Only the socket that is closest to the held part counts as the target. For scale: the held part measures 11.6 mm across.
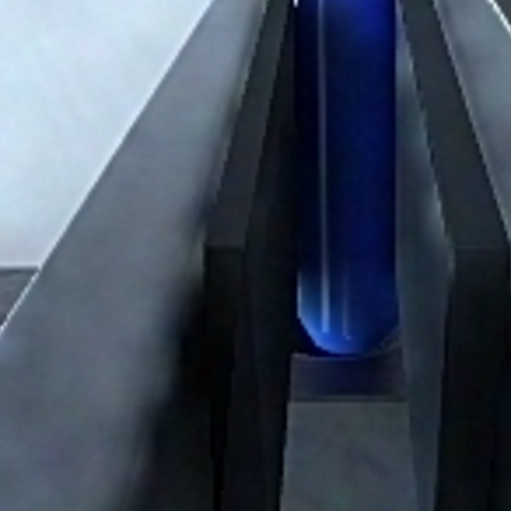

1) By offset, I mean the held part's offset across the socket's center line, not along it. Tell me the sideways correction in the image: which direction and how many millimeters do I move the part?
Left, 2.1 mm
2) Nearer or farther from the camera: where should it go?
farther
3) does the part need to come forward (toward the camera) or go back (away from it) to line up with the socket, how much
back, 5.4 mm
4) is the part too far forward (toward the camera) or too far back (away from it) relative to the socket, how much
too far forward, 5.4 mm
